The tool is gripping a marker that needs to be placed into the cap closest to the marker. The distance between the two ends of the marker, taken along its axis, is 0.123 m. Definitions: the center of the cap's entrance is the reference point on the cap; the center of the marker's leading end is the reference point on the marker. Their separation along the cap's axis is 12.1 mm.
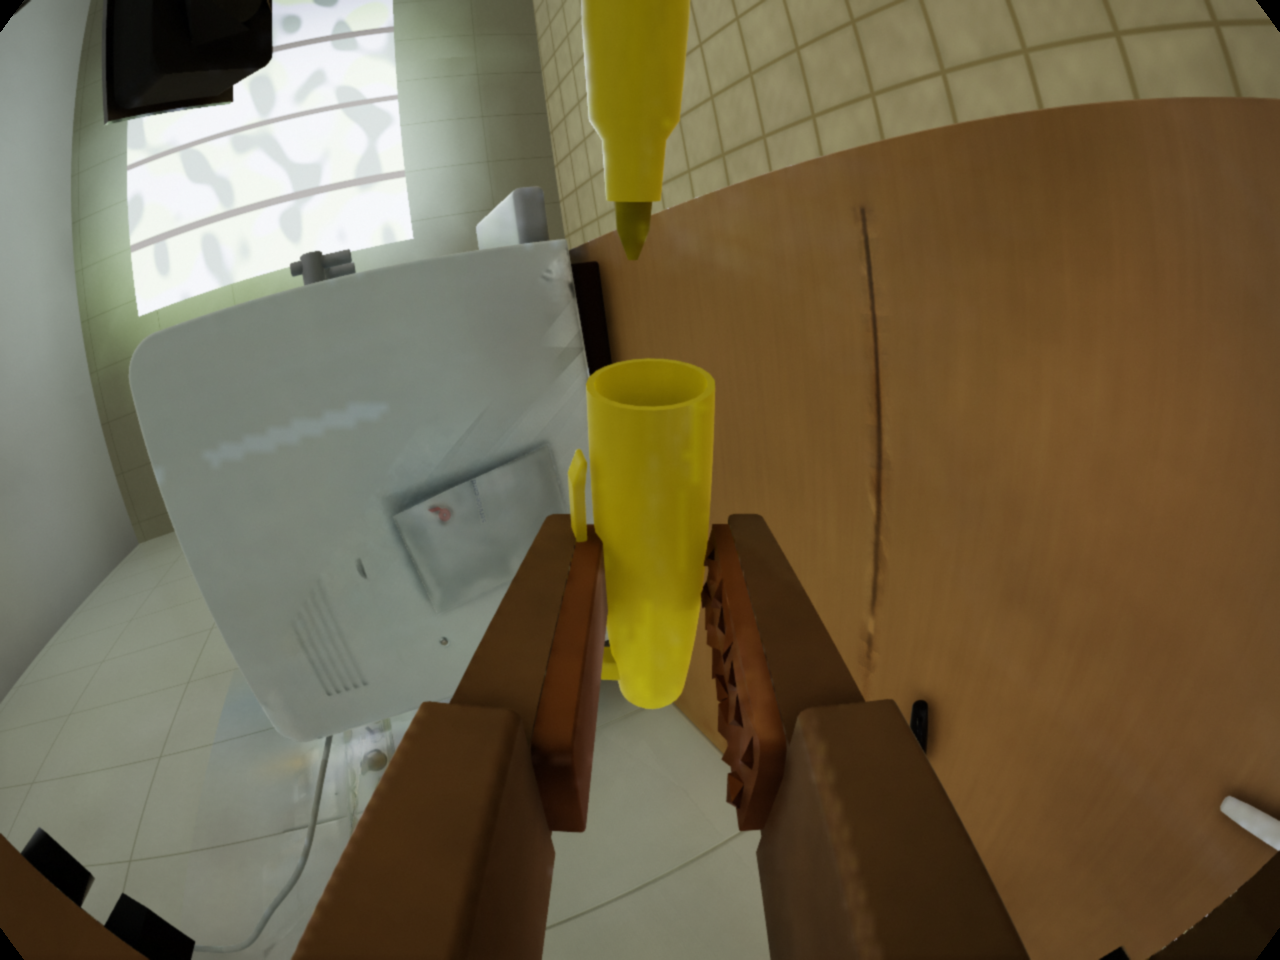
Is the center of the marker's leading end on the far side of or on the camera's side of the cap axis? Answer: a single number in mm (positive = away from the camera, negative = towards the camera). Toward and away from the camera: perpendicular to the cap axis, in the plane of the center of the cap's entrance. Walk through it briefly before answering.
Leading end at (632, 259), cap at (650, 381)
Gap along the axis ≈ 12.1 mm
Pushed straight in, it lands at (635, 371)
Its miss has a component of 10.8 px away from the camera
Scale that way ≈ 3.72 px/mm
Offset = 10.8 / 3.72 = 2.9 mm
Final answer: 2.9
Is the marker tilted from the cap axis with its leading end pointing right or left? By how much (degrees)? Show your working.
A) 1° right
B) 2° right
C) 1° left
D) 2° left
Leading end at (632, 259)
20 mm back along its center line: (634, 60)
If it were straight, that would be at (628, 60)
The difference has a component of 5.8 px right
At about 10.96 px/mm, that's 5.8 / 10.96 = 0.5 mm
Its tail end leans asin(0.5 / 20) = 1° that way, so its leading end points left
Final answer: C
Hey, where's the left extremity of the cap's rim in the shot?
(593, 382)
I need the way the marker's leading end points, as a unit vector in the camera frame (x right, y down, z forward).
[-0.01, 0.83, 0.55]
